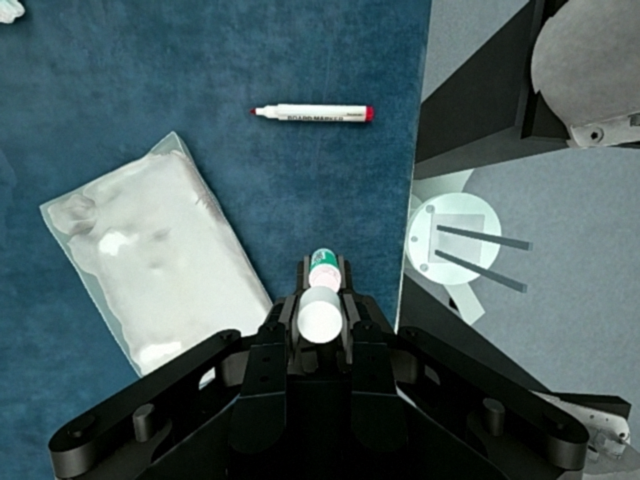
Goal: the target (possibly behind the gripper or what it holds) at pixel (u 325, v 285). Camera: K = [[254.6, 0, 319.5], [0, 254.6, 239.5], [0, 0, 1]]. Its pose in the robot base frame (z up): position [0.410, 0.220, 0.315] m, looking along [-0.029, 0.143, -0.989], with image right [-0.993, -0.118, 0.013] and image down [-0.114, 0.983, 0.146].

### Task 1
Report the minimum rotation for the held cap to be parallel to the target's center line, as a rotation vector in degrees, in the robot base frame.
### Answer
[2, -1, 0]

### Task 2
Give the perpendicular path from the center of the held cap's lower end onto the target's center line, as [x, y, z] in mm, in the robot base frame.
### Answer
[-3.9, -5.0, 0.0]

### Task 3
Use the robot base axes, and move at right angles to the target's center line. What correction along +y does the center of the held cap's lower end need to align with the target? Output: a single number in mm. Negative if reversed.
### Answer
-5

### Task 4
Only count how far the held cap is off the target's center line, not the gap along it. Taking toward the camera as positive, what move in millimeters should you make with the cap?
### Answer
4 mm

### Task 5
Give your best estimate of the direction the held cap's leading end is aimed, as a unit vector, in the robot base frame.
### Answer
[-0.01, -0.03, -1.00]

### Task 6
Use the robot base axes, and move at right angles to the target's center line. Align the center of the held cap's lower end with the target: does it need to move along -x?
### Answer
yes
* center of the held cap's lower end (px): [319, 304]
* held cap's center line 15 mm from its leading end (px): [319, 315]
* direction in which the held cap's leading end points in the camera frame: [0.00, -0.17, 0.98]
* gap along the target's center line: 24 mm
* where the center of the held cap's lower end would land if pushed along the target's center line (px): [319, 291]
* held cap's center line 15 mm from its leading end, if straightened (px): [320, 314]
